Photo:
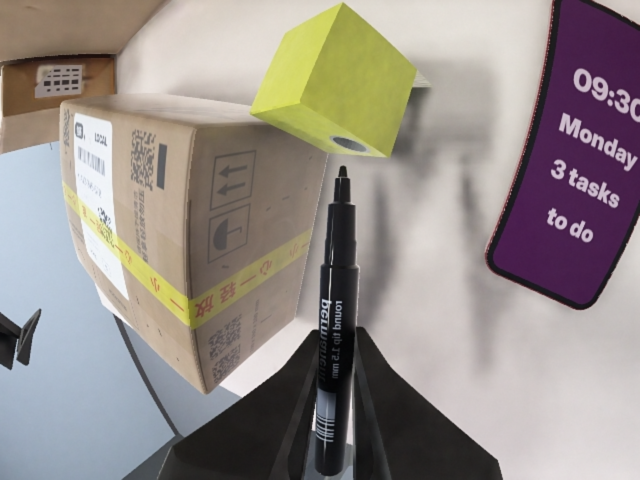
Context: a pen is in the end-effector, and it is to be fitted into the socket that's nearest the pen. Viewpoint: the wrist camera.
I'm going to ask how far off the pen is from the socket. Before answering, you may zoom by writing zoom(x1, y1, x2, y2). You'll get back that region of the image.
zoom(250, 100, 420, 270)
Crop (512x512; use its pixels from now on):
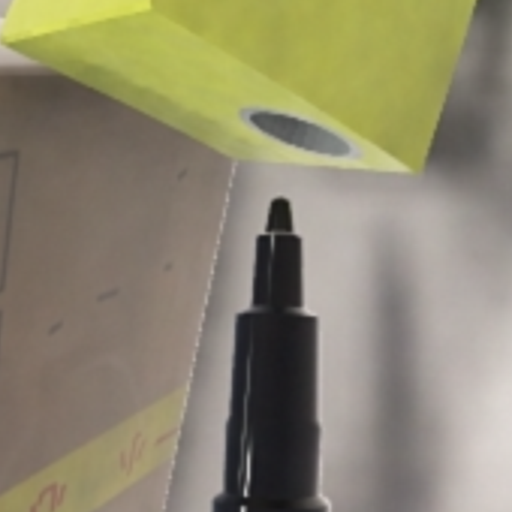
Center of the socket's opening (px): [300, 134]
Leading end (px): [280, 193]
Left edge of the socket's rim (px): [249, 117]
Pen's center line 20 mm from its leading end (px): [276, 358]
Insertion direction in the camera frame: [0.33, -0.94, -0.08]
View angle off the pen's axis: 78 deg
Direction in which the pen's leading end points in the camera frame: [0.03, -1.00, -0.05]
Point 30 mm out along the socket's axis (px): [215, 375]
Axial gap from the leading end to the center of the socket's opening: 6.7 mm
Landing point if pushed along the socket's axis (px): [298, 142]
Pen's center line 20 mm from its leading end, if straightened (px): [225, 349]

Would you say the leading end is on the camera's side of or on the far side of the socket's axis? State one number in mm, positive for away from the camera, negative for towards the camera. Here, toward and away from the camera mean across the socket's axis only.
4.0

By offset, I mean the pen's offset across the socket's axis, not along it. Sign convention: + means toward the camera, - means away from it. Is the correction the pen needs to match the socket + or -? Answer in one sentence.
The correction is +.

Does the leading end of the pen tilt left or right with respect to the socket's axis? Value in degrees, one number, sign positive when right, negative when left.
-17
